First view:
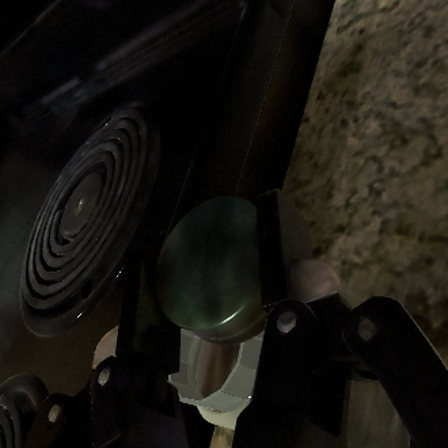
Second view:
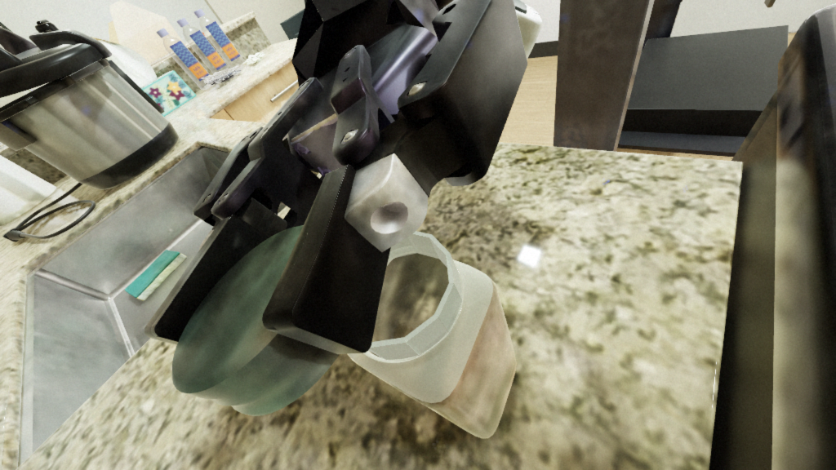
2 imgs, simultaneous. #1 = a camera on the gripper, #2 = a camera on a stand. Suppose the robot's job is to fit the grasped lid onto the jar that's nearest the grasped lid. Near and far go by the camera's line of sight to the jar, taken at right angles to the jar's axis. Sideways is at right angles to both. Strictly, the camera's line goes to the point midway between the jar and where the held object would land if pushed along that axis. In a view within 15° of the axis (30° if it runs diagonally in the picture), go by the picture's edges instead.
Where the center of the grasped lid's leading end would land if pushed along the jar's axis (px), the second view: x=312, y=329
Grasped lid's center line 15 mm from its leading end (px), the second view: x=253, y=292
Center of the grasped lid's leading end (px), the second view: x=298, y=320
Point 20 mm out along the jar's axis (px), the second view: x=358, y=240
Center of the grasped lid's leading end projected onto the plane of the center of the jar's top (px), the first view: x=248, y=283
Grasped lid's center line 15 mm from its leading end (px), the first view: x=208, y=260
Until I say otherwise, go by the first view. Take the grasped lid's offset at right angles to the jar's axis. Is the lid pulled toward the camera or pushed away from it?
pulled
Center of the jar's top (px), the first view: x=203, y=345
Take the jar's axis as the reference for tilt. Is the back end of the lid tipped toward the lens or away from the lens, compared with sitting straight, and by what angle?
Toward the lens, 11°
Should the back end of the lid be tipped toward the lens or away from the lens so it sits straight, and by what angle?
Away from the lens, 11°
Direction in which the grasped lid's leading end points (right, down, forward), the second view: [0.47, 0.64, 0.60]
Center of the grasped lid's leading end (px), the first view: x=235, y=276
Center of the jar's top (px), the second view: x=390, y=280
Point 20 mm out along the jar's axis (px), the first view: x=158, y=329
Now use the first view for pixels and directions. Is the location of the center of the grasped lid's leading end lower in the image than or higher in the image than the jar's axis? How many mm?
Higher, 25 mm
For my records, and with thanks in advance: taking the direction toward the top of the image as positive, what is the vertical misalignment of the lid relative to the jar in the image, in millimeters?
+25 mm
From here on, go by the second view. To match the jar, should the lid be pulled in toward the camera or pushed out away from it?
Pulled in
